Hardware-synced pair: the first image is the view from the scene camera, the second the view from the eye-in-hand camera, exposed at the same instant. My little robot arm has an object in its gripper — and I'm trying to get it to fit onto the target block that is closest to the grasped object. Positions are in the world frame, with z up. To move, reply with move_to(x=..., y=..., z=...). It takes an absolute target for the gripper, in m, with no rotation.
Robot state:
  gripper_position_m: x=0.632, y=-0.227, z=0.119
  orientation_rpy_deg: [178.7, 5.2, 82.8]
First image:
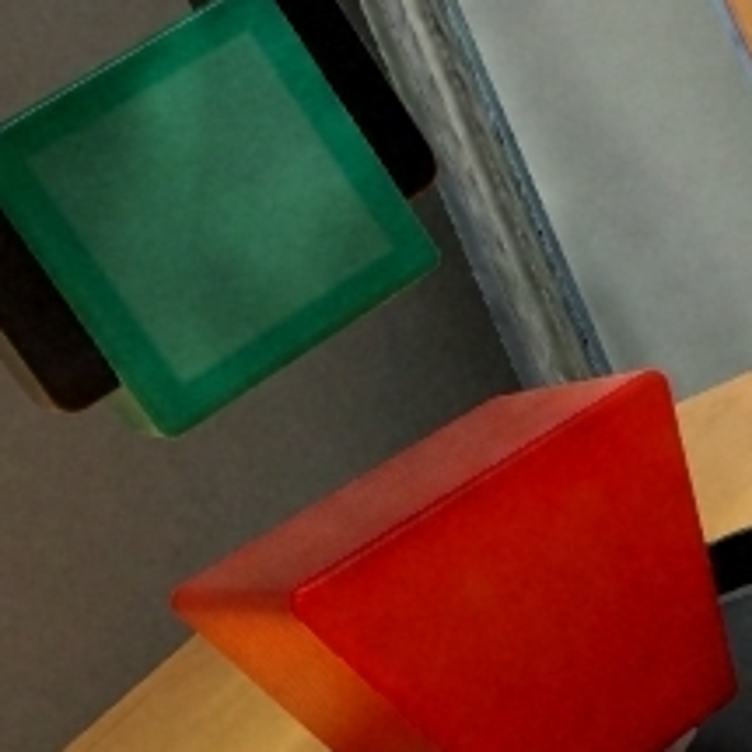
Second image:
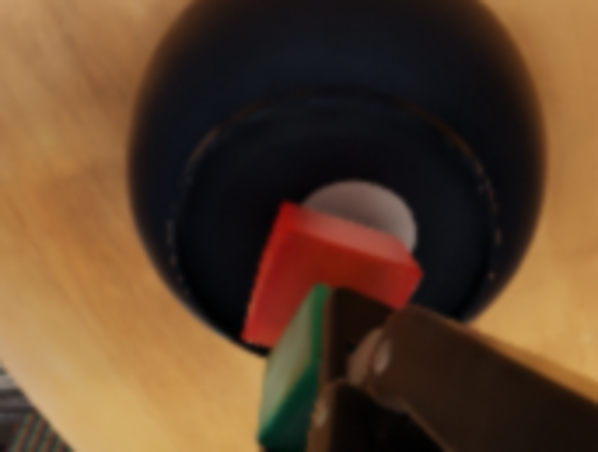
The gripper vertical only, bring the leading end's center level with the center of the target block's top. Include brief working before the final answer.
Now at x=0.632, y=-0.227, z=0.119
Move by x=0.000, y=0.000, z=-0.016
x: 0.632 + 0.000 = 0.632
y: -0.227 + 0.000 = -0.227
z: 0.119 - 0.016 = 0.103
=> move_to(x=0.632, y=-0.227, z=0.103)
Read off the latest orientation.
[178.7, 5.2, 82.8]
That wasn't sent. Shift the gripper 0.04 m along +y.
move_to(x=0.632, y=-0.187, z=0.119)
